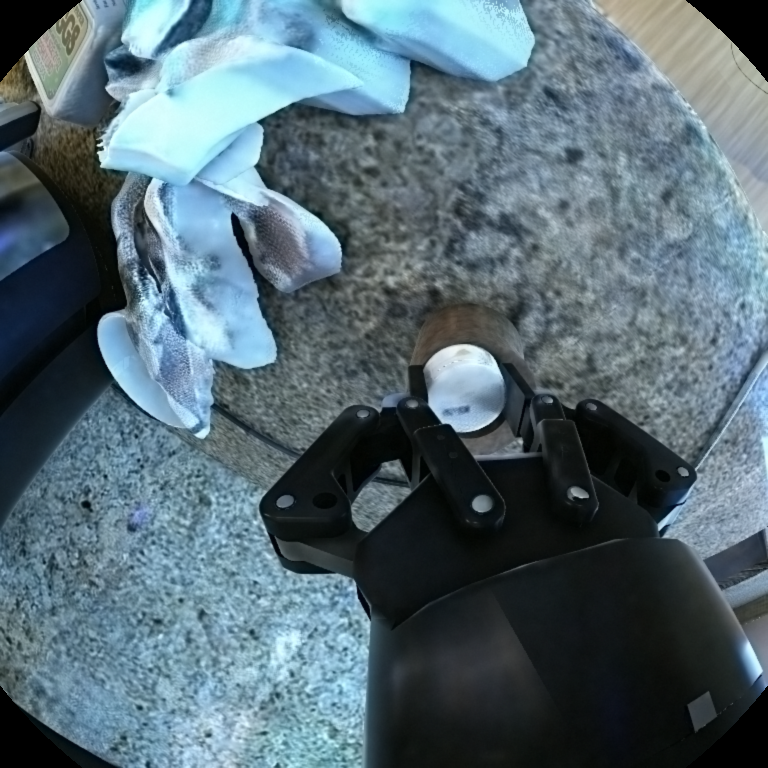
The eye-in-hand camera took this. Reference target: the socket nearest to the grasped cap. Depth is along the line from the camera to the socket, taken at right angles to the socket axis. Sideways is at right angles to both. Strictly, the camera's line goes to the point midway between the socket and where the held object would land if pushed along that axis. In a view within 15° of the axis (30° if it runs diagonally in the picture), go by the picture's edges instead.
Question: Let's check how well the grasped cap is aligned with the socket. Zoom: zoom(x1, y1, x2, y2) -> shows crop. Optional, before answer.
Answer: zoom(320, 280, 530, 490)
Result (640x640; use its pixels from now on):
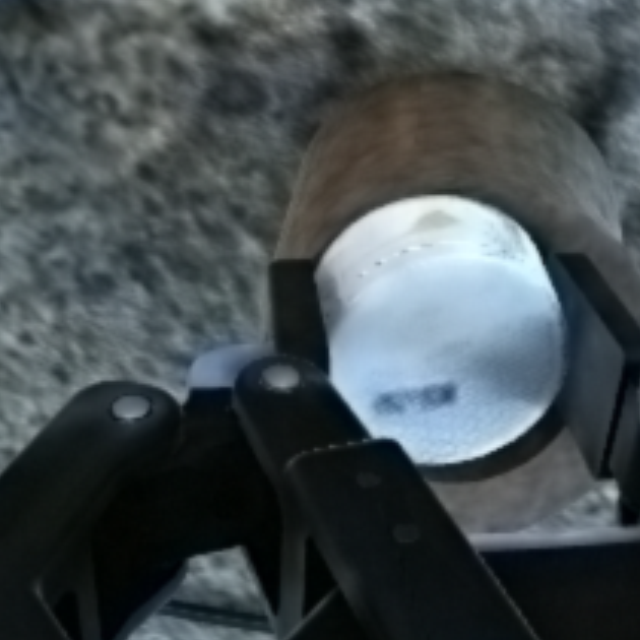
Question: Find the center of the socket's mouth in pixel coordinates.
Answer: (466, 385)
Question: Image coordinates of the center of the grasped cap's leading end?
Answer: (428, 303)
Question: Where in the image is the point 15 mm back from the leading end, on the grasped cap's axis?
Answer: (442, 354)
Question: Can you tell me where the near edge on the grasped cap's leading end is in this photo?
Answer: (396, 200)
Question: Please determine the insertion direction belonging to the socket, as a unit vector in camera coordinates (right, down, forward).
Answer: [0.08, -0.46, 0.88]
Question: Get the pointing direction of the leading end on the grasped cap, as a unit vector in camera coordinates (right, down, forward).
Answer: [0.03, -0.55, 0.84]
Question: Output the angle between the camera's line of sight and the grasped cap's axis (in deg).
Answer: 34°
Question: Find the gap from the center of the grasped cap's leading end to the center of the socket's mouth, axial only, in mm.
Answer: 3 mm
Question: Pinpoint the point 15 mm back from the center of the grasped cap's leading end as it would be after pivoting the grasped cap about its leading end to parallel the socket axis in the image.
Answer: (440, 346)
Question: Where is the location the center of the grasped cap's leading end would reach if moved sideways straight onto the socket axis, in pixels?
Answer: (468, 393)
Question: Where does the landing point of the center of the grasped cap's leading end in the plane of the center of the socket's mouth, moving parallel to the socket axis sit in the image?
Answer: (426, 296)
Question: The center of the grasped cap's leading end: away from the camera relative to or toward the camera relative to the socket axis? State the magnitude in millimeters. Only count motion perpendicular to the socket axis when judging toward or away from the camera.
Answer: toward, 20 mm
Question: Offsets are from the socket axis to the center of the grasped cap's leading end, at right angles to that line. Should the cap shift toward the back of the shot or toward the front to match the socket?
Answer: Toward the back
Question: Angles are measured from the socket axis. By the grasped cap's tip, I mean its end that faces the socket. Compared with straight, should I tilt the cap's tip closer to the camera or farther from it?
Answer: Farther from the camera.
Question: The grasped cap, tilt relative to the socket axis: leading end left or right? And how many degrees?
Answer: 0°
